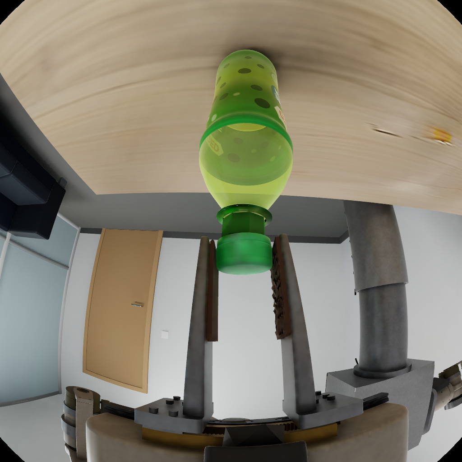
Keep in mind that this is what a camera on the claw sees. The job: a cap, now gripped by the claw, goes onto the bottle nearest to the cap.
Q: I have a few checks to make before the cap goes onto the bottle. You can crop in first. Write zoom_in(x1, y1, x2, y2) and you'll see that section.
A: zoom_in(180, 180, 280, 280)
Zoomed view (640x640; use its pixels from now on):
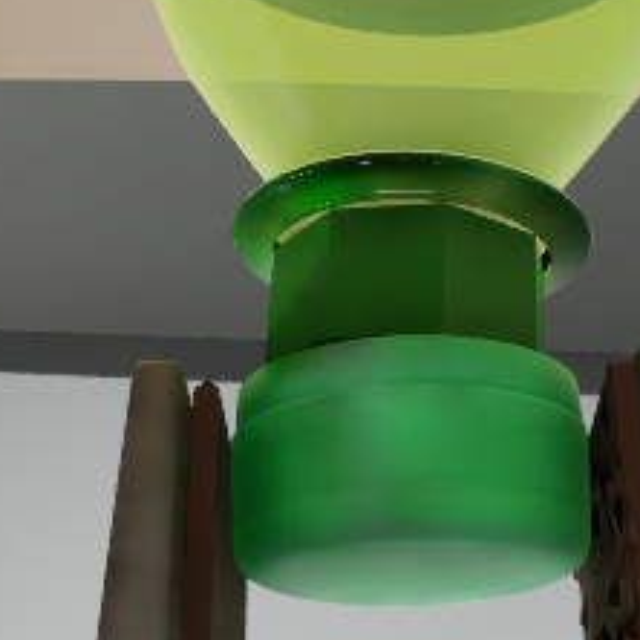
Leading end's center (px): [408, 400]
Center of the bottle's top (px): [408, 386]
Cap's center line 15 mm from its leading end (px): [412, 572]
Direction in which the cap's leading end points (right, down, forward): [-0.01, -0.92, 0.39]
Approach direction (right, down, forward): [0.05, -0.92, 0.39]
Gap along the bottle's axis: 1 mm
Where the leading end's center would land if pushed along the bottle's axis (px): [408, 384]
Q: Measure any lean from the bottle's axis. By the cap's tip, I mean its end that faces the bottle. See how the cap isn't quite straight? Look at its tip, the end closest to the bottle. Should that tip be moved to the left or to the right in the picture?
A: Right
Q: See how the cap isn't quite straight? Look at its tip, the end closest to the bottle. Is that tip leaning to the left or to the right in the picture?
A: Left
